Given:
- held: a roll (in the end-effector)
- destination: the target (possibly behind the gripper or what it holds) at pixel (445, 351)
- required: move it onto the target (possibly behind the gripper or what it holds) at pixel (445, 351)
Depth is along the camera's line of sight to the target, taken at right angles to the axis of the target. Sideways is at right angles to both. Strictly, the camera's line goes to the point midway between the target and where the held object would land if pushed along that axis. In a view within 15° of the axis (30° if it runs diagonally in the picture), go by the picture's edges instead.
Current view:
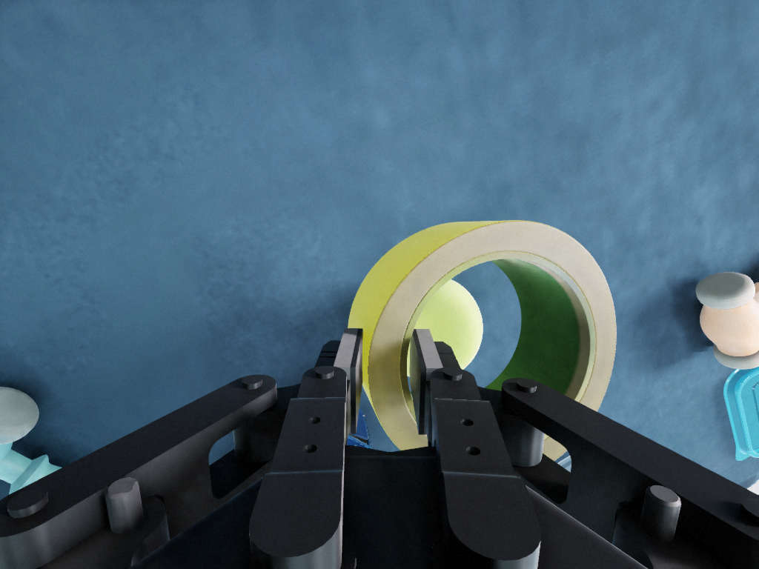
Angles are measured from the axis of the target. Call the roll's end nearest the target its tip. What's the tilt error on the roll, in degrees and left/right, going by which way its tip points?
8° left
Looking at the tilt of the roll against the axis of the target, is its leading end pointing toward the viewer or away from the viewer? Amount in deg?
6° away
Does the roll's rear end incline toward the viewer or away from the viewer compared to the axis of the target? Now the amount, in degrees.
6° toward
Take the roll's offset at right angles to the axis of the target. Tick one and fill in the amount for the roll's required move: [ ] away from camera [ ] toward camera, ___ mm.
Away from camera, 18.6 mm
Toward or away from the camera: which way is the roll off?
Toward the camera
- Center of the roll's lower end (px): (452, 326)
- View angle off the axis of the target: 33°
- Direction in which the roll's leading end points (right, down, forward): [-0.22, -0.14, 0.97]
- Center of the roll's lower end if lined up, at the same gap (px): (454, 364)
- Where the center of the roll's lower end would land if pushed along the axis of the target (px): (443, 315)
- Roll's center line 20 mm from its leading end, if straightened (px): (467, 344)
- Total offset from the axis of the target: 21.4 mm
